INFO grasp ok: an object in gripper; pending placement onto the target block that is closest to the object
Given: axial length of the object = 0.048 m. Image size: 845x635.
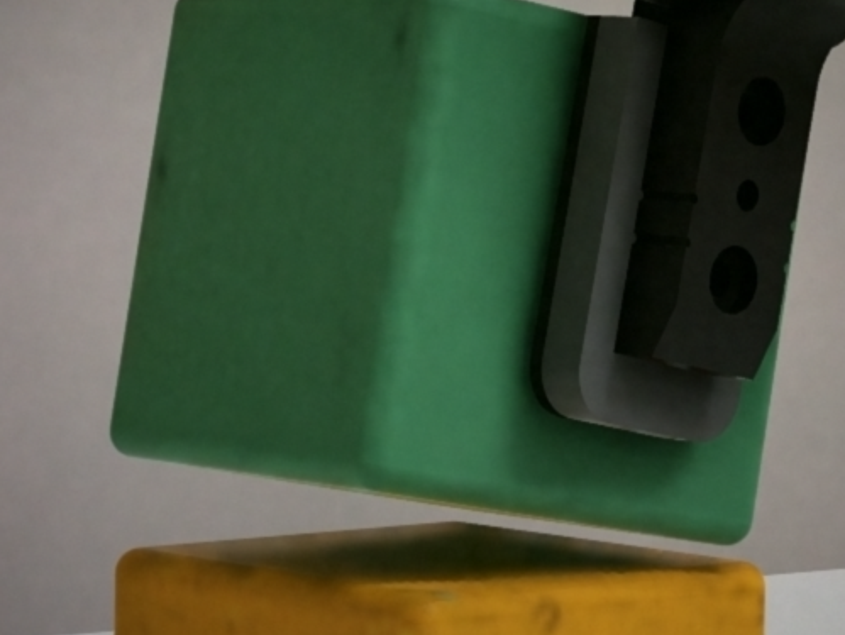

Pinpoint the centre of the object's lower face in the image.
(423, 501)
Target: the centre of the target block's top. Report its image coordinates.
(439, 553)
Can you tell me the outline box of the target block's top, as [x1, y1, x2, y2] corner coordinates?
[109, 517, 771, 596]
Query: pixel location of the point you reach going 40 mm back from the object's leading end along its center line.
(483, 102)
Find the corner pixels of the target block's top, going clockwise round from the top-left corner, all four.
(109, 546), (456, 517), (771, 561), (419, 596)
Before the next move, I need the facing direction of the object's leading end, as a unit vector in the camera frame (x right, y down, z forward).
[-0.15, 0.99, -0.05]
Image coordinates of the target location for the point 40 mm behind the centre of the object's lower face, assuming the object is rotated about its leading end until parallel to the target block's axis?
(430, 96)
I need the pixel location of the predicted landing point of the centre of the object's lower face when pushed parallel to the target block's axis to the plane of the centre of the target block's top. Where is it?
(422, 555)
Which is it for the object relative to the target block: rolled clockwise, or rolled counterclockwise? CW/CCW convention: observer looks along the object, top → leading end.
clockwise
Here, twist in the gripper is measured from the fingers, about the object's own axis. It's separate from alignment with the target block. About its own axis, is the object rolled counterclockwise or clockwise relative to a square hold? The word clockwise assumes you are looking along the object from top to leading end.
clockwise
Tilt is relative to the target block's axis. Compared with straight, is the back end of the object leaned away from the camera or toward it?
Away from the camera
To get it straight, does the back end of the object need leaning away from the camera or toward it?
Toward the camera
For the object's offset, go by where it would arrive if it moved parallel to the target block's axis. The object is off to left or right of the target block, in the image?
Left
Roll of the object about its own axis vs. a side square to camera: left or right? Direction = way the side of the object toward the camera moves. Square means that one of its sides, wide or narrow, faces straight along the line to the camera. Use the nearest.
right
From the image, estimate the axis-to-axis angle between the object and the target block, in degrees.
10°
